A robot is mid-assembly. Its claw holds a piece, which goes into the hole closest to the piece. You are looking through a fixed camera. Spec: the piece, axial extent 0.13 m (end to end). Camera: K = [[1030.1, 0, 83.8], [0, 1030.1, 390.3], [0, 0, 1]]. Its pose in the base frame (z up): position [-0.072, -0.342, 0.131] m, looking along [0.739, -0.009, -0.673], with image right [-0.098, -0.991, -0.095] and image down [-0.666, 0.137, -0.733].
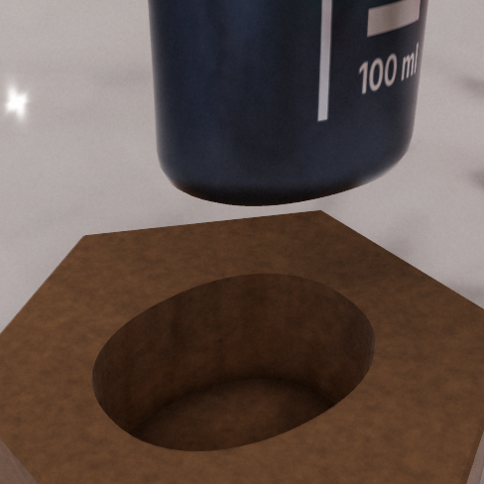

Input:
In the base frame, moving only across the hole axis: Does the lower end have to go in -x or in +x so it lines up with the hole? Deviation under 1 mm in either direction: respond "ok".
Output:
-x
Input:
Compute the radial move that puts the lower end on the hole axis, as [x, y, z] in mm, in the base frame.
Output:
[-15.5, 10.3, 0.0]
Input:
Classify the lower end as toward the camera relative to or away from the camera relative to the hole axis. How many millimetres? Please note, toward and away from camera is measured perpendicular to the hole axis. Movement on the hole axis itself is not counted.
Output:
away, 17 mm
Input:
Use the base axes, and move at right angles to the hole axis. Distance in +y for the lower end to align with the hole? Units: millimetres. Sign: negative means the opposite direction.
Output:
+10
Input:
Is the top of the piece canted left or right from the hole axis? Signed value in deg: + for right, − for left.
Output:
+1
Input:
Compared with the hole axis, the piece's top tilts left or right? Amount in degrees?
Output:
right, 1 degree
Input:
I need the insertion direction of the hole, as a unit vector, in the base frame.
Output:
[0.00, 0.00, -1.00]
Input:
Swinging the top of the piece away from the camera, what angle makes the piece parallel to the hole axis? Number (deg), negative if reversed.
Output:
-11
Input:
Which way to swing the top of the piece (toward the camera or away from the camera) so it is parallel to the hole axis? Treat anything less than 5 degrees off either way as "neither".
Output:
toward
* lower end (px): [282, 170]
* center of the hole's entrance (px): [233, 354]
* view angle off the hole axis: 49 degrees
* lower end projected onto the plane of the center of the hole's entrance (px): [278, 282]
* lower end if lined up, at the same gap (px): [234, 240]
